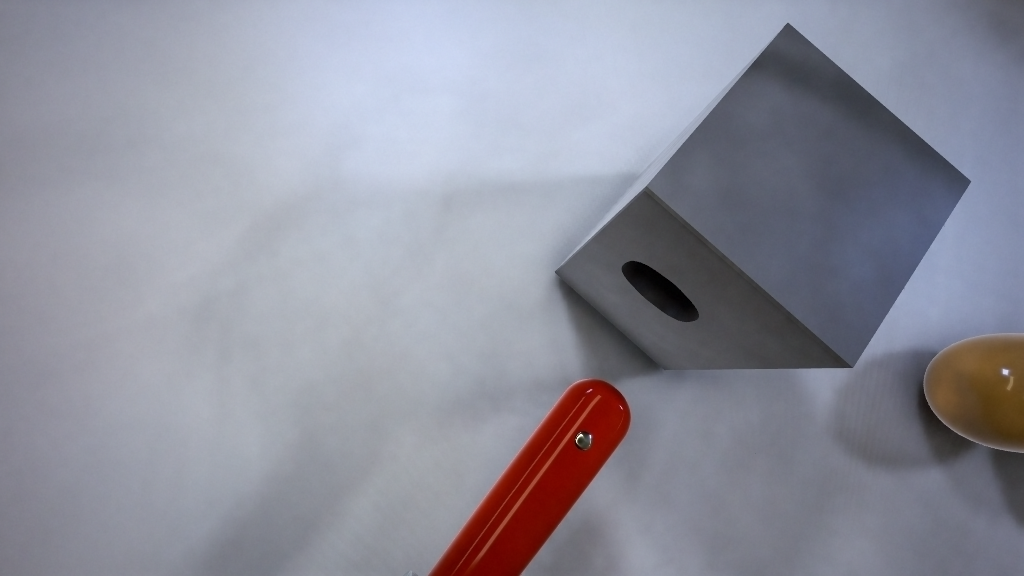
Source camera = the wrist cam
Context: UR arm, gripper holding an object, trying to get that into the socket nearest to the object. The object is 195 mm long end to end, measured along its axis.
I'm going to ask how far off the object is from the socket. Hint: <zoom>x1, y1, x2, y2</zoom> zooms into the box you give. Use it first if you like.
<zoom>410, 140, 840, 570</zoom>
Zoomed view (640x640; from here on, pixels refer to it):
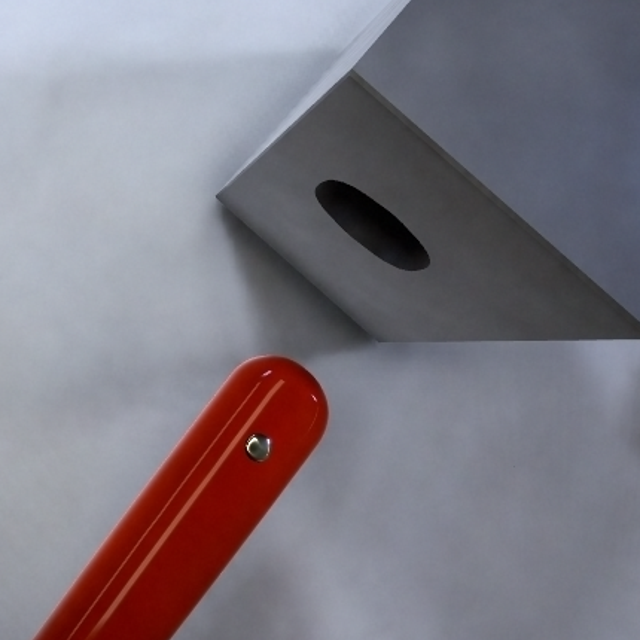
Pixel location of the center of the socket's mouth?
[370, 226]
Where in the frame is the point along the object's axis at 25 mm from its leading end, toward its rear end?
[218, 480]
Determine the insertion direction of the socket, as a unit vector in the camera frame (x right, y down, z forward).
[0.65, -0.73, 0.22]
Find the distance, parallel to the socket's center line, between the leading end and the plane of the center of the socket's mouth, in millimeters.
29 mm
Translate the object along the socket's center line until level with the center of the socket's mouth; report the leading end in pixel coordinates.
[394, 252]
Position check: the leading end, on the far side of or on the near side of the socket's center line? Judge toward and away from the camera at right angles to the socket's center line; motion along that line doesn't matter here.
far side
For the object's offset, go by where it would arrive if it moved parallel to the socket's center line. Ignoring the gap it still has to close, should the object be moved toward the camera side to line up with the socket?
Yes
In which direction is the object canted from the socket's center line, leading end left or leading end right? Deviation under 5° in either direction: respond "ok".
ok
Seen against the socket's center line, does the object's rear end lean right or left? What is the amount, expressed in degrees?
1° right
